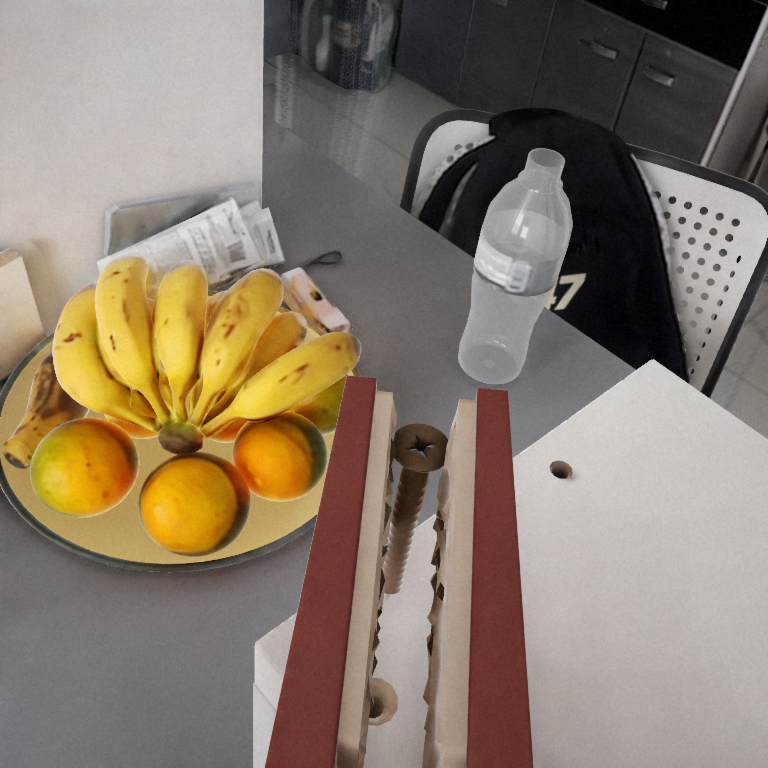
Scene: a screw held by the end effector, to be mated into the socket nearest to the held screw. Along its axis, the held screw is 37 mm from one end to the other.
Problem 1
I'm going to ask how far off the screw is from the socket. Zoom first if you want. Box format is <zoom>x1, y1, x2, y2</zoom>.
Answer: <zoom>180, 418, 530, 768</zoom>
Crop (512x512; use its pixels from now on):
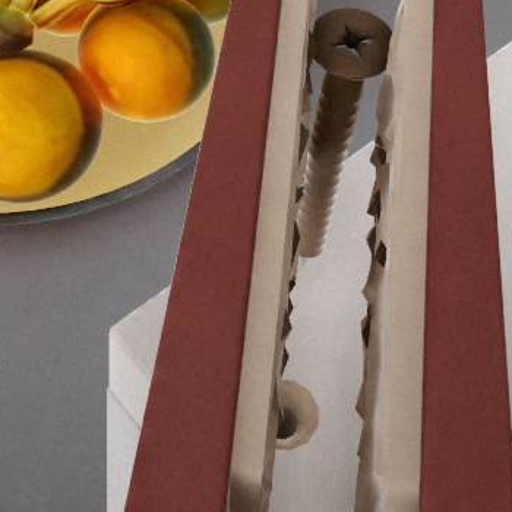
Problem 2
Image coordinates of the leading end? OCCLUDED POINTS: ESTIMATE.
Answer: (301, 266)
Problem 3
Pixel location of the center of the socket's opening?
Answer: (283, 414)
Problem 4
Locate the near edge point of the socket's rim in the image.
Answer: (276, 443)
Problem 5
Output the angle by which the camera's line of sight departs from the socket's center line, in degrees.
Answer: 24°
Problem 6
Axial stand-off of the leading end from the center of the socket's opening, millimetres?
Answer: 14.8 mm
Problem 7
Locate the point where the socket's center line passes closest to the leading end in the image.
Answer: (298, 350)
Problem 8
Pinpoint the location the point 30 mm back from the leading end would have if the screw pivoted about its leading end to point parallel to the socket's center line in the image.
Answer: (341, 88)
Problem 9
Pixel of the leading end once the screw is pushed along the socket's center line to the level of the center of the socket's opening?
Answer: (286, 334)
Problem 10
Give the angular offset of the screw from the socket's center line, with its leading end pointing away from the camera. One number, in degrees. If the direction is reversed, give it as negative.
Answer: 0
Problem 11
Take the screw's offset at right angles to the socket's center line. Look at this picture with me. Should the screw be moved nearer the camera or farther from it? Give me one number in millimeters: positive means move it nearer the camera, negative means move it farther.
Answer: +9.0 mm
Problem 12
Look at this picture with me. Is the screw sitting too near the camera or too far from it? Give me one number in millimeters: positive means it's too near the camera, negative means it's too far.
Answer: -9.0 mm
